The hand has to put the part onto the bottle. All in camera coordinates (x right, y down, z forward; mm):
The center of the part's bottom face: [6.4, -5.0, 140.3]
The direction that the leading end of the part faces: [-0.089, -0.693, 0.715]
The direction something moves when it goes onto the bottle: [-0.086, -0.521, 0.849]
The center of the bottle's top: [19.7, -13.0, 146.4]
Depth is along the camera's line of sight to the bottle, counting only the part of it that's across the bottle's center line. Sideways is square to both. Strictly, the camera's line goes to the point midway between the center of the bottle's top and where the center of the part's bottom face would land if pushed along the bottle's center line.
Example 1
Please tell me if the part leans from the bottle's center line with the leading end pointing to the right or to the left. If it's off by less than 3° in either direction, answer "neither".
Right

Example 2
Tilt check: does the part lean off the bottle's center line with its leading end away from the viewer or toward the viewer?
Toward

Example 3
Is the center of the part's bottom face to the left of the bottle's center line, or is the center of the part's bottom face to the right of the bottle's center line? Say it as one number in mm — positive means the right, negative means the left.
-14
